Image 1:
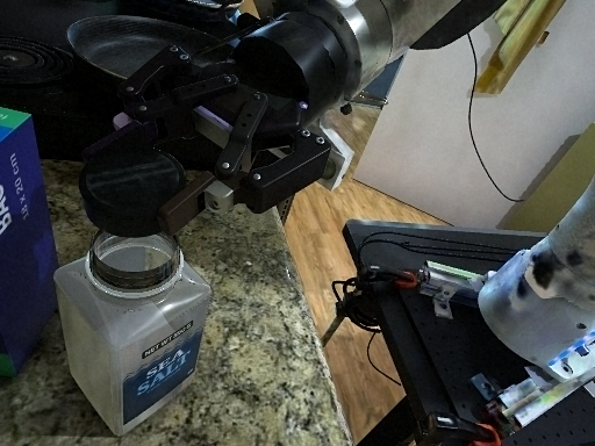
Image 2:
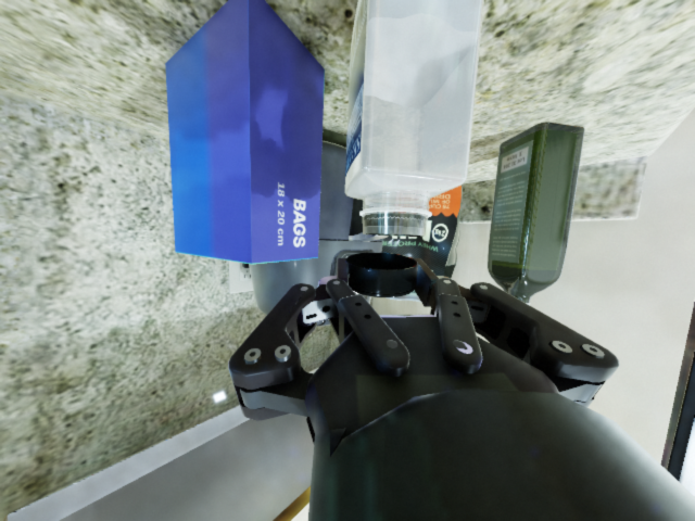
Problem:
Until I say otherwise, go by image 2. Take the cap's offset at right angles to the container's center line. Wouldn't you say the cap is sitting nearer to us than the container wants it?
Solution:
Yes

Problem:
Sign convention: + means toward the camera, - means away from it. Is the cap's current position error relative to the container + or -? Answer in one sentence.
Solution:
The error is +.

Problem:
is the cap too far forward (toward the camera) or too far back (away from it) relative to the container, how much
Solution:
too far forward, 11 mm

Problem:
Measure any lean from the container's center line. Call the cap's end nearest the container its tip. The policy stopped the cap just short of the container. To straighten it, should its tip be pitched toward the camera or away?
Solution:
Its tip should be pitched away from the camera.

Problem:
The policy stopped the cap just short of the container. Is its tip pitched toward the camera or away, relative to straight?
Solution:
Its tip is pitched toward the camera.

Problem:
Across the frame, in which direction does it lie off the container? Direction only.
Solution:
left
